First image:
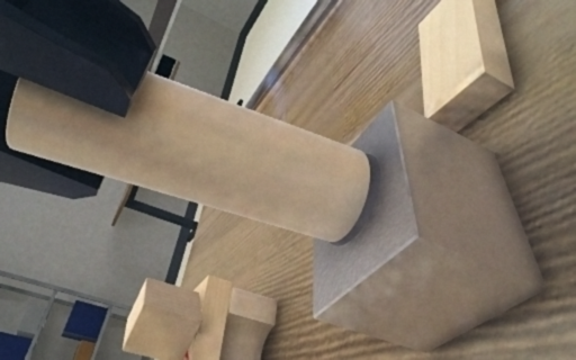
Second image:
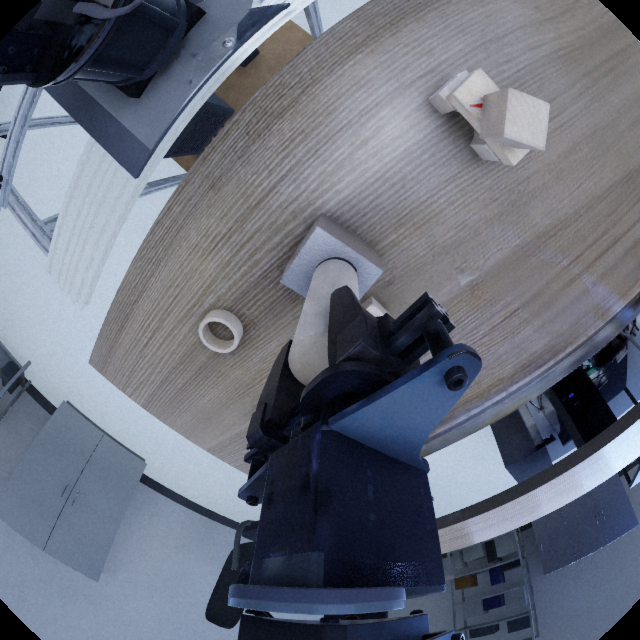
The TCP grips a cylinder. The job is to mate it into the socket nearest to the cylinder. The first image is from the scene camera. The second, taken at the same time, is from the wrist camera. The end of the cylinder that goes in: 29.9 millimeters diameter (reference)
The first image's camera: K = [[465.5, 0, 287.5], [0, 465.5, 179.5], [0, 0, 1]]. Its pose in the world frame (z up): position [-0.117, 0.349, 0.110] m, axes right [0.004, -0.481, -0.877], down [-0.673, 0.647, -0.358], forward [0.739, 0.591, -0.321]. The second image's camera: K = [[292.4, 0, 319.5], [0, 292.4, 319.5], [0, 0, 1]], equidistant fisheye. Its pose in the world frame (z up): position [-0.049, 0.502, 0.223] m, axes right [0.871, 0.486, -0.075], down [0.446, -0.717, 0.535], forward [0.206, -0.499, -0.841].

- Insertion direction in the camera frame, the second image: [0.07, -0.54, 0.84]
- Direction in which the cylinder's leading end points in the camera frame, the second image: [0.09, -0.48, 0.87]
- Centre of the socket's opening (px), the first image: (350, 199)
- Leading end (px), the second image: (335, 280)
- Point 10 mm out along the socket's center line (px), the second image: (335, 284)
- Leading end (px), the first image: (343, 195)
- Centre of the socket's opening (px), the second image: (335, 278)
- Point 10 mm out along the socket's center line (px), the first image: (323, 187)
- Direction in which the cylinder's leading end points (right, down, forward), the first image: [0.90, 0.30, 0.32]
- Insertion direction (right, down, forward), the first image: [0.88, 0.36, 0.32]
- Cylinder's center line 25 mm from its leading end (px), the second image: (333, 296)
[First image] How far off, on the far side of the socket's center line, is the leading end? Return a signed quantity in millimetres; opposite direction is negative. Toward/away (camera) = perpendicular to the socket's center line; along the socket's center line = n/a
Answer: -0.3
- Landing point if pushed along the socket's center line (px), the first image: (351, 198)
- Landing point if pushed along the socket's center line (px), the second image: (335, 278)
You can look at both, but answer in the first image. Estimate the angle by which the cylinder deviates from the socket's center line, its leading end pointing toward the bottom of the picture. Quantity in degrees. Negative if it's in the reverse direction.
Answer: -4
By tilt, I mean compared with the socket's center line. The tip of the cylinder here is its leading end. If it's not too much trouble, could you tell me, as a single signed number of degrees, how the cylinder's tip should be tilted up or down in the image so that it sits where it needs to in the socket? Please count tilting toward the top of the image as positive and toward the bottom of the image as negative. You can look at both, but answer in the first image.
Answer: -4°
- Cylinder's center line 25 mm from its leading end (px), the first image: (269, 170)
